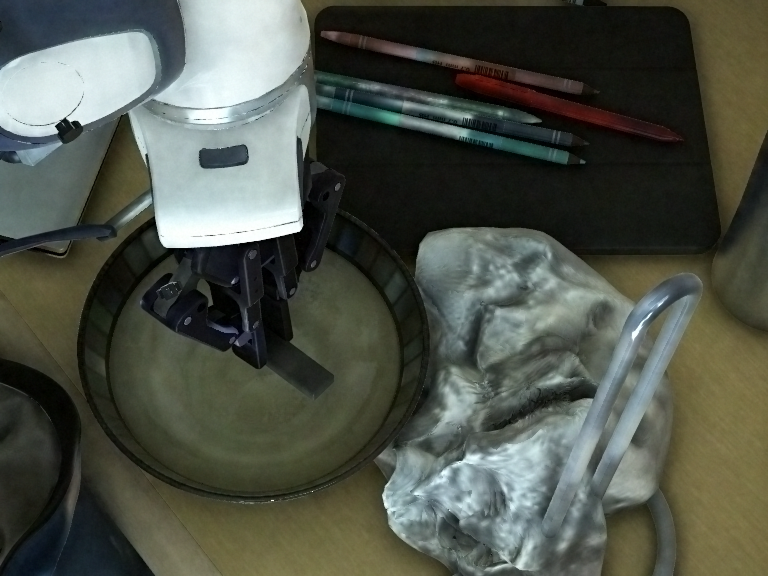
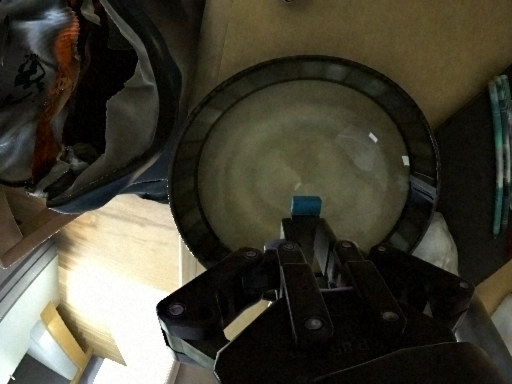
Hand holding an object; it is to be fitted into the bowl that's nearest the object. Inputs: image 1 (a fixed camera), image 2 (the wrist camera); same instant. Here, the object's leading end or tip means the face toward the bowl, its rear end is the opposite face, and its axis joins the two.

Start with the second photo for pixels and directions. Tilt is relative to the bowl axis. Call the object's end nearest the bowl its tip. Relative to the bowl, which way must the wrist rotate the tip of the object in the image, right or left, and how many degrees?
Right, 5 degrees

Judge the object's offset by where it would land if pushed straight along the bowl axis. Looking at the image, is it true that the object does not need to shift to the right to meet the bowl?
No

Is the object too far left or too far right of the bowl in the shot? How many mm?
Left, 7 mm

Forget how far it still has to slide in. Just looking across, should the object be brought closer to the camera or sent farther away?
closer

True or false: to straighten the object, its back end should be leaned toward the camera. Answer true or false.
false

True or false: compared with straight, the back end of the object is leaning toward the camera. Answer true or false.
true

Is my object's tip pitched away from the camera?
Yes.
